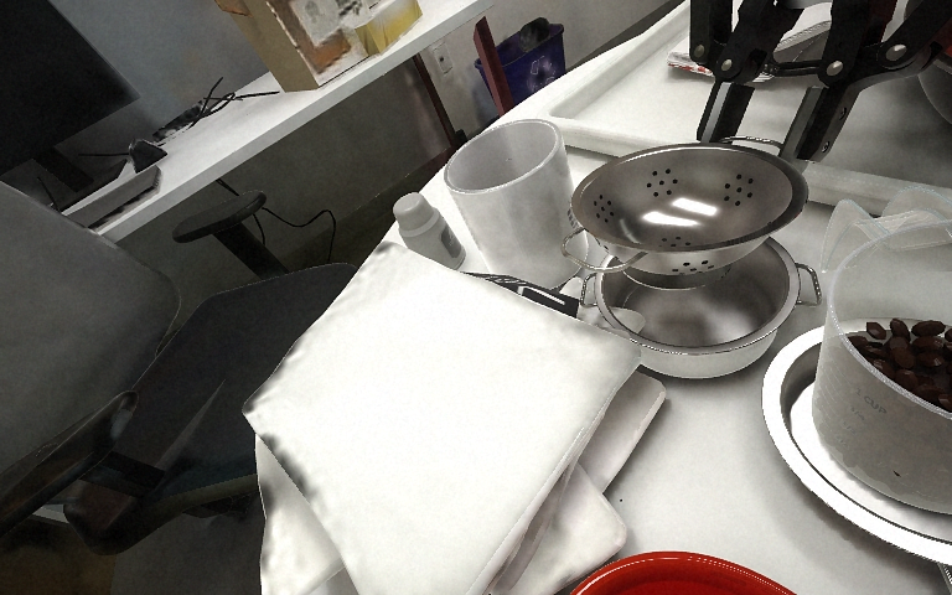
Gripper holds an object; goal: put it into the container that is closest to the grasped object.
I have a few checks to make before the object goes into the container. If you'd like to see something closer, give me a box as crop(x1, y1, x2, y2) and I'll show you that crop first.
crop(550, 150, 900, 500)
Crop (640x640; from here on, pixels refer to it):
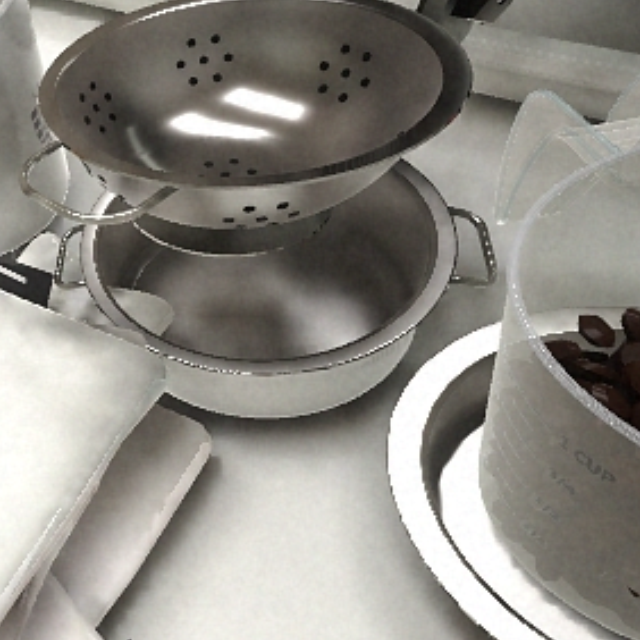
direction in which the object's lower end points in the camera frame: [0.26, 0.73, 0.63]
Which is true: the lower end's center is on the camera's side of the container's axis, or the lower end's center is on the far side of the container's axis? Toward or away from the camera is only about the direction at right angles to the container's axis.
far side
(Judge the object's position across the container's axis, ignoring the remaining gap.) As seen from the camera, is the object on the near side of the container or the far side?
far
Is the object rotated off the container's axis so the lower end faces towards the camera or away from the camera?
towards
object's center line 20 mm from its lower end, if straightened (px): (221, 143)
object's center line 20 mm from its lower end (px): (227, 137)
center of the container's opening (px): (249, 234)
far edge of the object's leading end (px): (222, 140)
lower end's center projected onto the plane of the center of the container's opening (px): (225, 227)
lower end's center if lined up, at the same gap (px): (248, 200)
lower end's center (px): (224, 194)
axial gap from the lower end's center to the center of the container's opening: 14.6 mm
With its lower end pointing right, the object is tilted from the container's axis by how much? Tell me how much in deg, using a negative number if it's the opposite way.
-4
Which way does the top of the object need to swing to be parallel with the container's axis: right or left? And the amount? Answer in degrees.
4° left
